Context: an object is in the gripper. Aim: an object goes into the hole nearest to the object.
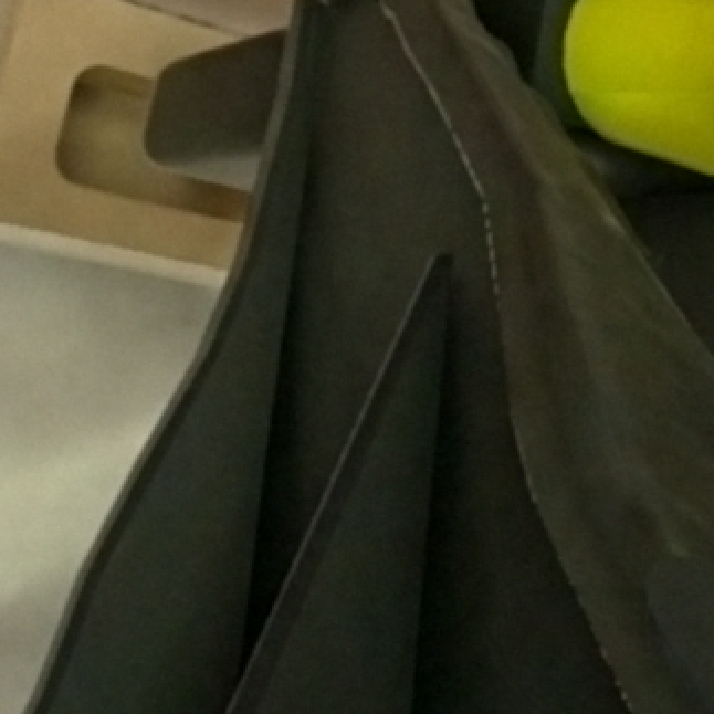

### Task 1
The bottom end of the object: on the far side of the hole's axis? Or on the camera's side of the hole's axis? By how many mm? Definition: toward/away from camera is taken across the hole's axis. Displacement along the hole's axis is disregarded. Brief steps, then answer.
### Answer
Leading end at (241, 136), hole at (174, 146)
Gap along the axis ≈ 12.0 mm
Pushed straight in, it lands at (196, 141)
Its miss has a component of 21.8 px away from the camera
Scale that way ≈ 7.95 px/mm
Offset = 21.8 / 7.95 = 2.7 mm
=> 2.7 mm to the far side
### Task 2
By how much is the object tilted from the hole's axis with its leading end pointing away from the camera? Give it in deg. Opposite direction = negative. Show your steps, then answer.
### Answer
If it were straight, the object would be seen about 26° from end-on
It's seen about 26° from end-on
Its tail end leans 26 - 26 = 0°
=> 0
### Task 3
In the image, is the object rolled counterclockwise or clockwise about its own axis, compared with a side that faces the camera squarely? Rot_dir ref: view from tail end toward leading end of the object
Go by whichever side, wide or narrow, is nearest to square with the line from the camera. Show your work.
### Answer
Across its leading end, its midline runs from (230, 188) to (252, 86)
Square to the camera, that would run from (248, 188) to (234, 84)
So it's rolled about 22° clockwise
=> clockwise
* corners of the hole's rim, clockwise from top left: (78, 57), (288, 118), (263, 230), (47, 178)
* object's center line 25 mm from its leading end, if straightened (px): (353, 124)
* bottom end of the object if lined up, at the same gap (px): (219, 142)
